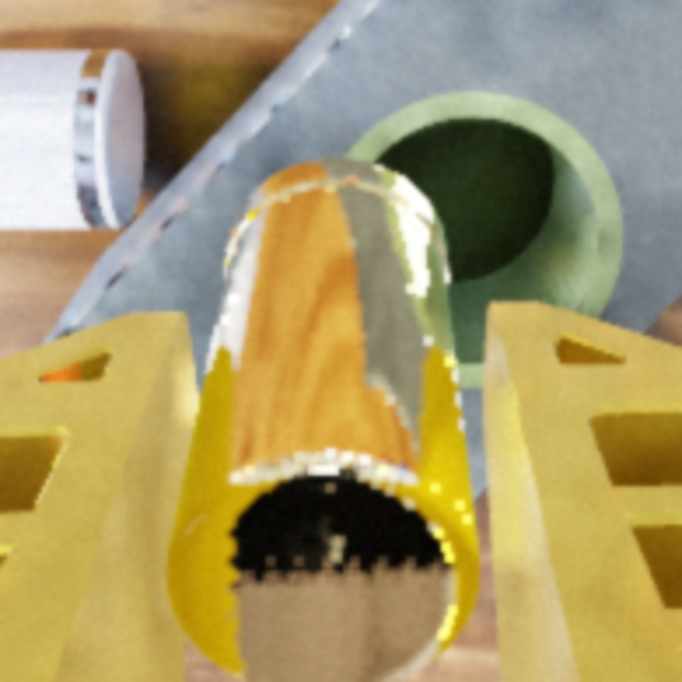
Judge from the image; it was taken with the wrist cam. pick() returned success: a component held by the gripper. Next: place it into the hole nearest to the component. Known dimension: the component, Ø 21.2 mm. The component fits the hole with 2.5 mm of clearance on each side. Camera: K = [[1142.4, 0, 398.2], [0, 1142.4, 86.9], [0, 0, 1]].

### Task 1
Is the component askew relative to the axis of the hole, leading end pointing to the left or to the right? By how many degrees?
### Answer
right, 3 deg
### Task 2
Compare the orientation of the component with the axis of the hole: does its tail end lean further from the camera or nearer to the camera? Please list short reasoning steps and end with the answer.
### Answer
If it were straight, the component would be seen about 18° from end-on
It's seen about 31° from end-on
Its tail end leans 31 - 18 = 13° further from the camera, so its leading end points nearer to the camera
Final answer: further
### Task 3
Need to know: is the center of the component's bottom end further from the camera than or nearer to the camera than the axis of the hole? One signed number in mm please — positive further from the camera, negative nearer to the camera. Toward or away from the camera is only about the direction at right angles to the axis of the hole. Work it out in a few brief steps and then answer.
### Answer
Leading end at (337, 255), hole at (470, 243)
Gap along the axis ≈ 4.3 mm
Pushed straight in, it lands at (337, 241)
Its miss has a component of 23.4 px nearer to the camera
Scale that way ≈ 9.47 px/mm
Offset = 23.4 / 9.47 = 2.5 mm
Final answer: -2.5
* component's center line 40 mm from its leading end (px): (327, 577)
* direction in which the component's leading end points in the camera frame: [-0.03, -0.39, 0.92]
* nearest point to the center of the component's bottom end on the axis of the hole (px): (475, 256)
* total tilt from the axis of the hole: 13 deg
